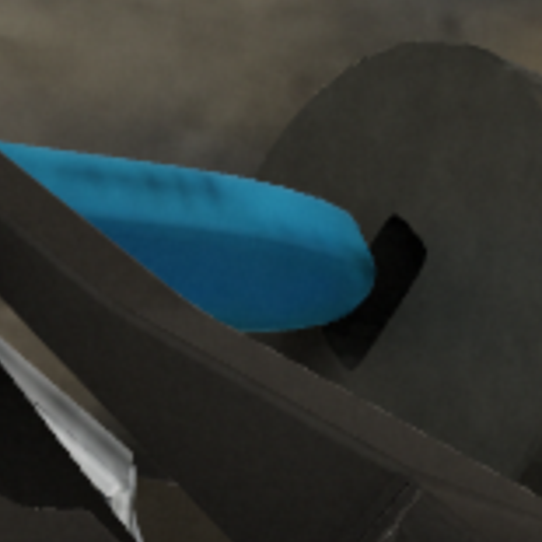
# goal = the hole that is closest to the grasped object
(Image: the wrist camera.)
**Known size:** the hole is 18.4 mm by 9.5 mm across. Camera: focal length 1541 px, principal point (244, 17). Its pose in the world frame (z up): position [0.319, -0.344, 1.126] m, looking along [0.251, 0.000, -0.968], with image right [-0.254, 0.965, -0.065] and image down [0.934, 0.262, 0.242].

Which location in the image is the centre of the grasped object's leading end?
(356, 274)
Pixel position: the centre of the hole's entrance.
(373, 292)
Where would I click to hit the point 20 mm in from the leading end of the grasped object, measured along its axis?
(225, 255)
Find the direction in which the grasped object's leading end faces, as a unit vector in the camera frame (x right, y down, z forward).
[0.78, 0.21, 0.60]
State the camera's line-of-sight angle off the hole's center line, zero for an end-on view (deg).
49
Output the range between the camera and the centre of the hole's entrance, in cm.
18.7 cm
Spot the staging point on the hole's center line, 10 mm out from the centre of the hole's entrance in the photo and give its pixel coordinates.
(310, 274)
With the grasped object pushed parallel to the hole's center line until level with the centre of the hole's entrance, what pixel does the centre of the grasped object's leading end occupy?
(367, 277)
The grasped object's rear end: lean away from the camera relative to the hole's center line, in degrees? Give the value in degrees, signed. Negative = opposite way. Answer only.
-2
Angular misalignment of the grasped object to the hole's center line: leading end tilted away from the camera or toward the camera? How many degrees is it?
2 deg away
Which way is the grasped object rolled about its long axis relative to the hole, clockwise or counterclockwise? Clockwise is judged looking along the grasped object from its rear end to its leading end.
Clockwise
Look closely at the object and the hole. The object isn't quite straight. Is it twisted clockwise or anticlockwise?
clockwise
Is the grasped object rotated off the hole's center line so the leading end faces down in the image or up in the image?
Up
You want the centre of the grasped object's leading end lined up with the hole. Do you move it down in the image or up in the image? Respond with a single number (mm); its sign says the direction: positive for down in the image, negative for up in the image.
+1.4
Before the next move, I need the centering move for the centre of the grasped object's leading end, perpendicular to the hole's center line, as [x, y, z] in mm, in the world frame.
[0.8, 0.9, 1.8]
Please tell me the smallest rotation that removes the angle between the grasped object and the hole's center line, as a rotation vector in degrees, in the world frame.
[4, -3, -4]
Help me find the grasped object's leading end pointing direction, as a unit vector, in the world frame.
[0.15, 0.80, -0.58]
